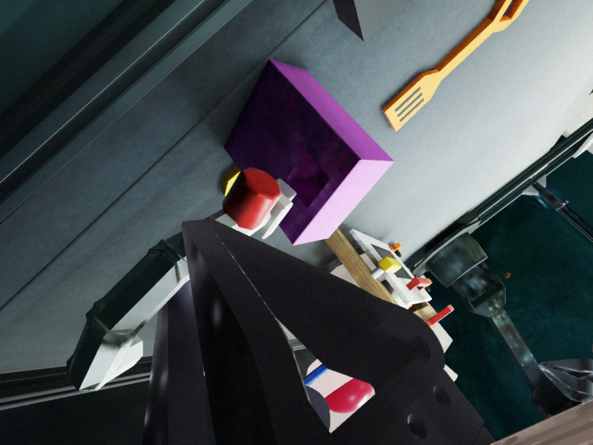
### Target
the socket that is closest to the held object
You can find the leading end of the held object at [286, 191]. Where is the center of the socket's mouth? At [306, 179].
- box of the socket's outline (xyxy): [285, 150, 330, 208]
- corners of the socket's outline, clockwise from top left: [306, 150], [330, 178], [307, 208], [285, 180]
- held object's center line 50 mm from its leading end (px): [218, 234]
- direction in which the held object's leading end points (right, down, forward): [0.42, -0.35, 0.84]
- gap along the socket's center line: 20.3 mm
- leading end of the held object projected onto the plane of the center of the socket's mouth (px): [315, 189]

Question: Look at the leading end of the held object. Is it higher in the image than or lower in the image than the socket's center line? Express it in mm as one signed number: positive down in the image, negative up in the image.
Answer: +5.0

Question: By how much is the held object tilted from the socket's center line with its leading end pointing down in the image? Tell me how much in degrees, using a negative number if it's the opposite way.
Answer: -14

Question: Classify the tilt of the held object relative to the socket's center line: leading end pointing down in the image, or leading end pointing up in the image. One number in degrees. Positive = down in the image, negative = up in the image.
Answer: -14

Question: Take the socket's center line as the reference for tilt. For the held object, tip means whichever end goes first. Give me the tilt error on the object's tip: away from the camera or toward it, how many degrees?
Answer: Away from the camera, 16°

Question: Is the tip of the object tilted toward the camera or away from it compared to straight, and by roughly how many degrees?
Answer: Away from the camera, 16°

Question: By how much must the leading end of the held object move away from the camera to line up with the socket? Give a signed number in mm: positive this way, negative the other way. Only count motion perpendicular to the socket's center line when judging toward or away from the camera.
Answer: +5.3

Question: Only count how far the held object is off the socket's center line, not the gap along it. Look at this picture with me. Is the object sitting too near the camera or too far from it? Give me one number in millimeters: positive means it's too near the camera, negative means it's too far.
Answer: +5.3 mm
